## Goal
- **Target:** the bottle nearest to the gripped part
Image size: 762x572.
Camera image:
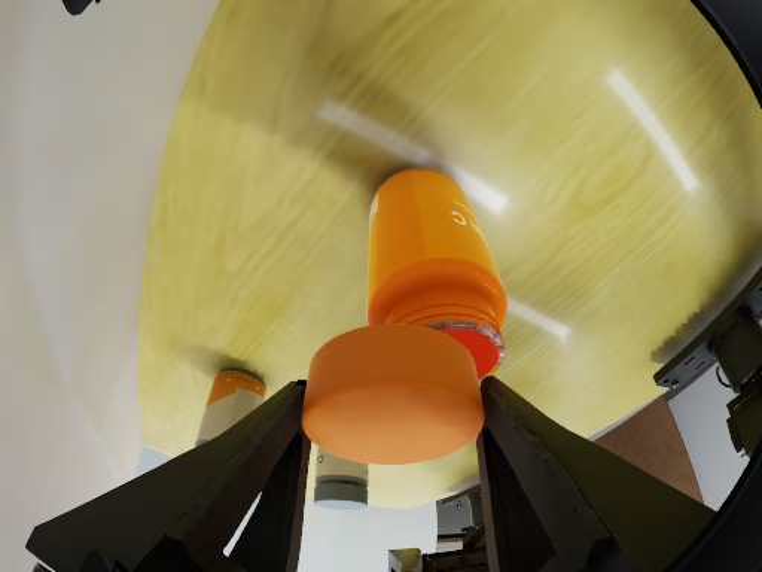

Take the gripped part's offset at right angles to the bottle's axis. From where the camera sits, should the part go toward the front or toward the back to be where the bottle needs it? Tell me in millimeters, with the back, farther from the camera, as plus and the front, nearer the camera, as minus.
+5 mm
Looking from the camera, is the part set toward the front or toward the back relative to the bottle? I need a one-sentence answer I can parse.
It is set toward the front.
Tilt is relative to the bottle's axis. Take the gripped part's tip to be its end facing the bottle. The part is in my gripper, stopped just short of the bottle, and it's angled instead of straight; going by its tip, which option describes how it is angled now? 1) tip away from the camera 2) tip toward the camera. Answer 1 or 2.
1
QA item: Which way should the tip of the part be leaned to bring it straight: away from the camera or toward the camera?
The tip should be leaned 3° toward the camera.
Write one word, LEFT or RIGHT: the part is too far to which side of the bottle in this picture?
LEFT
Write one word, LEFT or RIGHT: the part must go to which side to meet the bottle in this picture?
RIGHT
